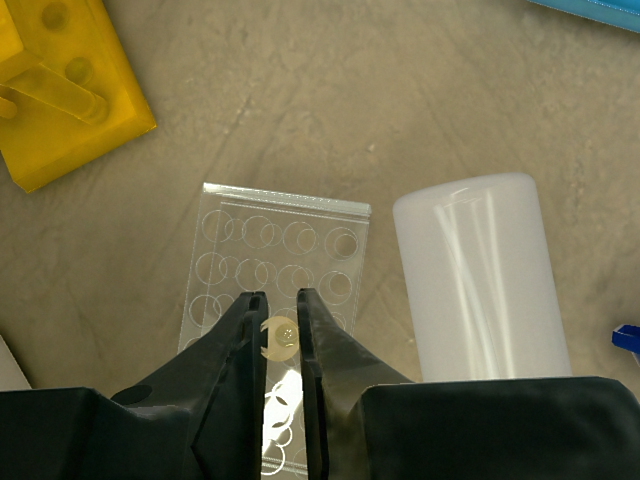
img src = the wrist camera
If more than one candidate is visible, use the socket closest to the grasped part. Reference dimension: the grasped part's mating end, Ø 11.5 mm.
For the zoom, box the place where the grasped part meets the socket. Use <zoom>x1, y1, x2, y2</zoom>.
<zoom>240, 270, 340, 370</zoom>
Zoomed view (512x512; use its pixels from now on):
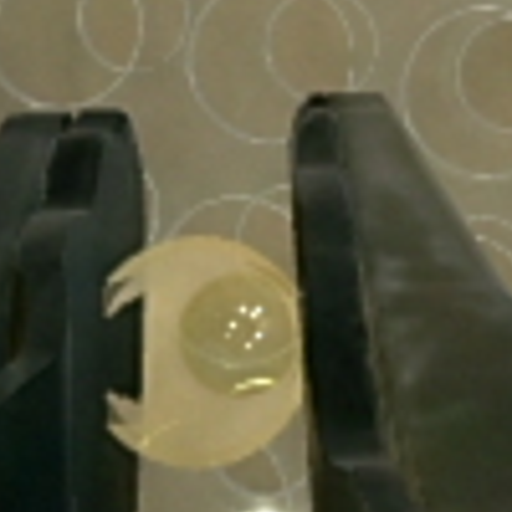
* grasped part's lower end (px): (241, 333)
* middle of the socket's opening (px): (237, 281)
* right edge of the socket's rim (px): (319, 282)
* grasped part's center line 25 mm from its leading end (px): (230, 337)
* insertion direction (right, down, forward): [0.12, 0.03, 0.99]
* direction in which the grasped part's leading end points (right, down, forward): [-0.03, 0.18, 0.98]
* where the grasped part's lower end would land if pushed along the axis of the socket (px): (247, 328)
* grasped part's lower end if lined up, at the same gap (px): (231, 285)
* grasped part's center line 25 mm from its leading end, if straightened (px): (174, 387)
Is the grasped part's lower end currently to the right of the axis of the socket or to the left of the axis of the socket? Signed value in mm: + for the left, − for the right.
-0.8
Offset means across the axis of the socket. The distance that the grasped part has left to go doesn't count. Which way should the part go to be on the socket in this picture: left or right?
left
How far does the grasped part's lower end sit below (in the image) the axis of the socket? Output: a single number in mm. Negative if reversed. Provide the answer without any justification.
3.8
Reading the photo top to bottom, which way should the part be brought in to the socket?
Toward the top
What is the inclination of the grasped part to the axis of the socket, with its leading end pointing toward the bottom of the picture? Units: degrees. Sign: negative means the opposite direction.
8
